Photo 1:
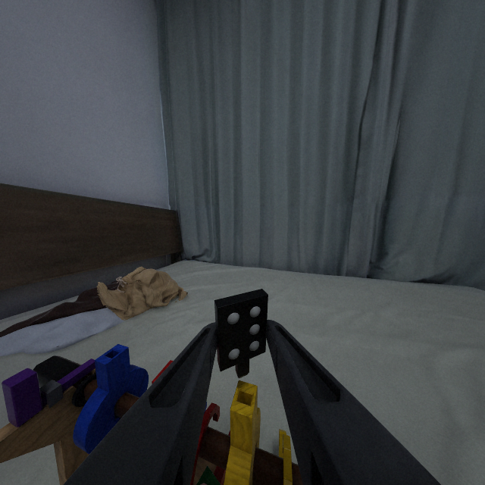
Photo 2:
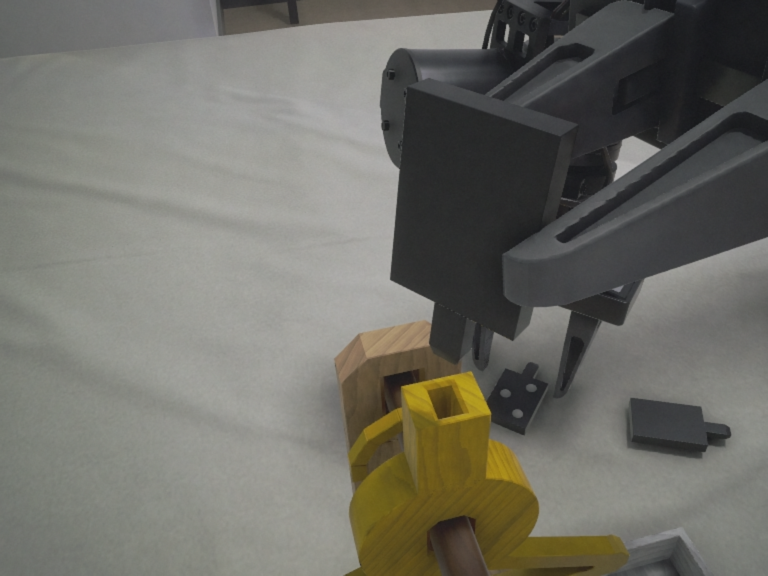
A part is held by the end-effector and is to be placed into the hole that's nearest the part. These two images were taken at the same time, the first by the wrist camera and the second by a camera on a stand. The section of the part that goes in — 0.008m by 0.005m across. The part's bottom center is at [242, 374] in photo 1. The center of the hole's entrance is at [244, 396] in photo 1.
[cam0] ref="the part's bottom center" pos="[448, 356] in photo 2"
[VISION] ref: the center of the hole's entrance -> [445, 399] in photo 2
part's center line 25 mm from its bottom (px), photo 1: [242, 343]
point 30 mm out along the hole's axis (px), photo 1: [244, 354]
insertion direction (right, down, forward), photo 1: [0.00, 1.00, 0.10]
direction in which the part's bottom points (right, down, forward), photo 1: [0.00, 0.97, 0.23]
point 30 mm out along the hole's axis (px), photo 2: [446, 303]
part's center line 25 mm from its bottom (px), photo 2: [463, 261]
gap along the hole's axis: 15.8 mm
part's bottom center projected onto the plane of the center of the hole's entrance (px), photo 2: [447, 404]
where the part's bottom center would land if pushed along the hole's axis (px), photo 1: [242, 395]
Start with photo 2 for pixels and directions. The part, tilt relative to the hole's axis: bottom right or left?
left
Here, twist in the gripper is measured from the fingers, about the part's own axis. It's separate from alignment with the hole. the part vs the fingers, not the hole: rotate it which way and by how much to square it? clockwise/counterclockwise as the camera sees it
clockwise, 21.2°
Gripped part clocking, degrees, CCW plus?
+21.2°
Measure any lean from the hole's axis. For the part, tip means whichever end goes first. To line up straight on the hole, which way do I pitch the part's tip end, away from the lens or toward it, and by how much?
Away from the lens, 4.5°
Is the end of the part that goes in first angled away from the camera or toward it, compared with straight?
toward
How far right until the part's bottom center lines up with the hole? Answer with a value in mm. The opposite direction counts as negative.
-0.5
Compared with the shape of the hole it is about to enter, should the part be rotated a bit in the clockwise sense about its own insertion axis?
Yes
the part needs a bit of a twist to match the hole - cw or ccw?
cw
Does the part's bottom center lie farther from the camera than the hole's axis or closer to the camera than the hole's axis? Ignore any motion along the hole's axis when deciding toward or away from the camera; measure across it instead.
closer
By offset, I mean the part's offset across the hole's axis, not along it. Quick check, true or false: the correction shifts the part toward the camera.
False
